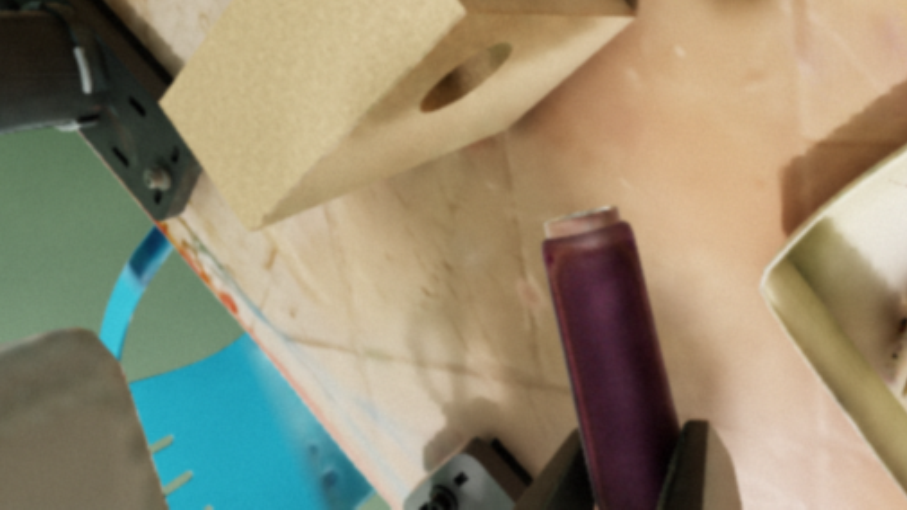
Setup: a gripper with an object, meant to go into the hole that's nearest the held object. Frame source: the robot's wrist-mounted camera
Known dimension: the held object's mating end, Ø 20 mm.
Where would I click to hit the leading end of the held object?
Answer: (580, 213)
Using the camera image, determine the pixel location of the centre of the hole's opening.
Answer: (467, 78)
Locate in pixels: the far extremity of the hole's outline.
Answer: (475, 88)
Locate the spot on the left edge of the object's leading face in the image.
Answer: (543, 222)
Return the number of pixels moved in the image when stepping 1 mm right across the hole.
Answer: 4.6
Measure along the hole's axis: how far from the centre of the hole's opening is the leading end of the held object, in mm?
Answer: 38.0 mm
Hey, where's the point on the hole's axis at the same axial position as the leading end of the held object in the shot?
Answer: (573, 219)
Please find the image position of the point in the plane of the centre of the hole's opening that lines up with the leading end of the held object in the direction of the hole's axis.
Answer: (475, 72)
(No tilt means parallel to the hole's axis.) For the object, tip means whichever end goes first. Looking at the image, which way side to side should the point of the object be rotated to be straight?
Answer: Left
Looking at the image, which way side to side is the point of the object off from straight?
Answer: Right
